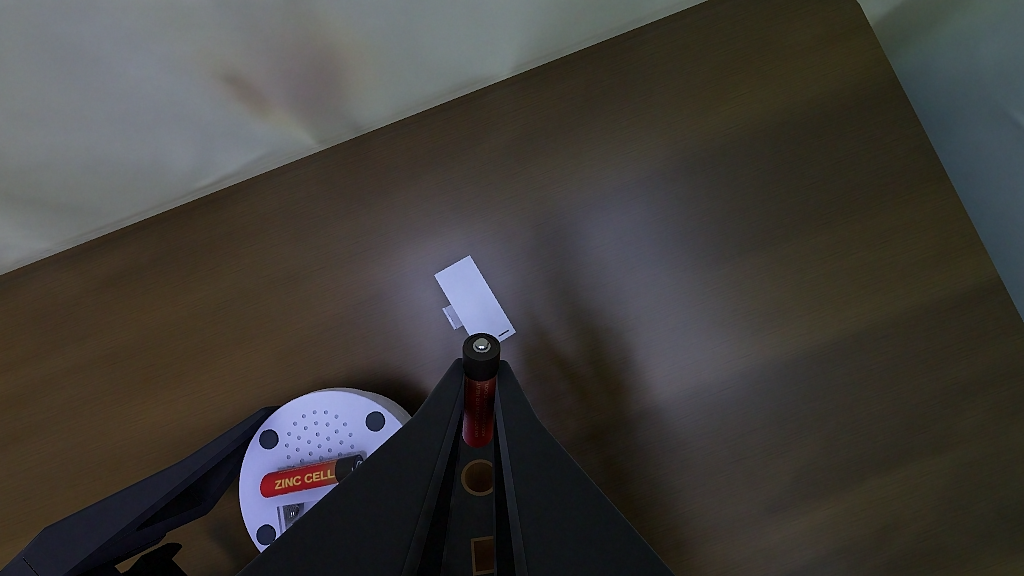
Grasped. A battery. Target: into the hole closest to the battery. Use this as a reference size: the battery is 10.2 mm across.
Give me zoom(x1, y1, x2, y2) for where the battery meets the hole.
zoom(380, 310, 640, 570)
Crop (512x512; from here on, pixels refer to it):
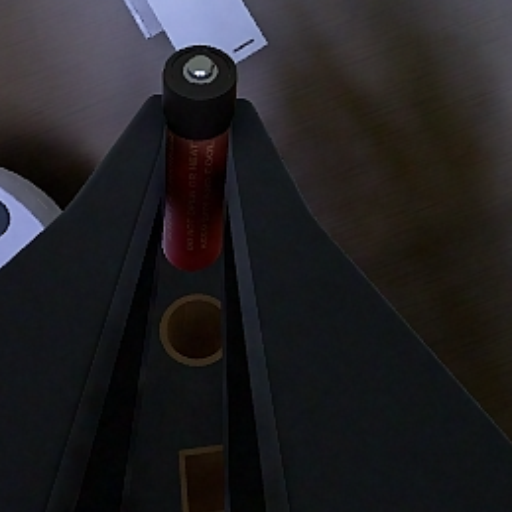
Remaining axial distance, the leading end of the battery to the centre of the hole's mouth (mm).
28.3 mm
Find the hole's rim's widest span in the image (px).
62 px
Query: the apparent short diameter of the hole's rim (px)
59 px
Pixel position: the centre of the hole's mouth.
[197, 328]
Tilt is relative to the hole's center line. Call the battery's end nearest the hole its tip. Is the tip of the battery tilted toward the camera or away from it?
away
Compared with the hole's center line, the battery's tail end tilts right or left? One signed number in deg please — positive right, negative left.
-1
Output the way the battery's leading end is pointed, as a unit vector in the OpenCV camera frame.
[-0.08, 0.79, 0.61]
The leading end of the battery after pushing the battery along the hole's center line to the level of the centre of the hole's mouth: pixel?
[185, 342]
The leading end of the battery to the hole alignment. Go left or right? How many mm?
Right, 2.1 mm
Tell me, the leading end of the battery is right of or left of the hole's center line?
Left
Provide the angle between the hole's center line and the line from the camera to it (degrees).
32 deg
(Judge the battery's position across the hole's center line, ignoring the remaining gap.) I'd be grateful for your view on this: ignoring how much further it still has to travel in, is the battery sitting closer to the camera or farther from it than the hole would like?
closer
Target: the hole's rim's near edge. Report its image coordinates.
[195, 359]
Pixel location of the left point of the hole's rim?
[166, 327]
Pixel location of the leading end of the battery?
[192, 244]
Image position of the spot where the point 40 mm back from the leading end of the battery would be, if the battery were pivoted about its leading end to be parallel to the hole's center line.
[205, 59]
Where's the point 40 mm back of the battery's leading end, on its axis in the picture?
[199, 86]
